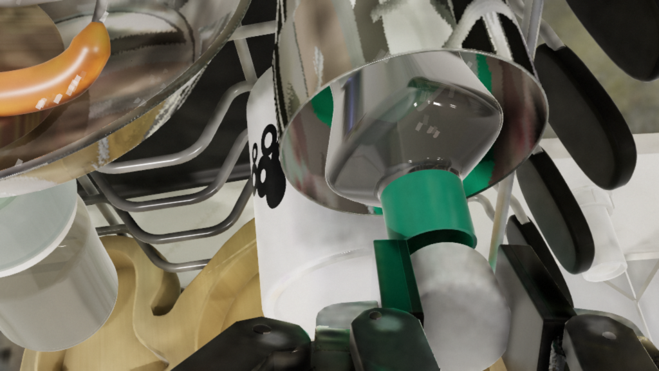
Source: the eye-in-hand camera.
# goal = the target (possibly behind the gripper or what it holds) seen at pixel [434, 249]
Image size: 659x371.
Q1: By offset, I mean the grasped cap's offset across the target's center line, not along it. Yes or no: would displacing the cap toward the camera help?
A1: Yes
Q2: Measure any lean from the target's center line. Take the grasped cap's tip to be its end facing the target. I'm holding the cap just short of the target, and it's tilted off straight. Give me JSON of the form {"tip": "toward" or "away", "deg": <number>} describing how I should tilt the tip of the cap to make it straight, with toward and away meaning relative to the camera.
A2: {"tip": "toward", "deg": 35}
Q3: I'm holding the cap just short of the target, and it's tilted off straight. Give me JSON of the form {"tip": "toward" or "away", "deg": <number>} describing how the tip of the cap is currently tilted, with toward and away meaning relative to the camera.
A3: {"tip": "away", "deg": 35}
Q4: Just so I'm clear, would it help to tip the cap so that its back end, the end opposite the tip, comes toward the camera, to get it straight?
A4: No
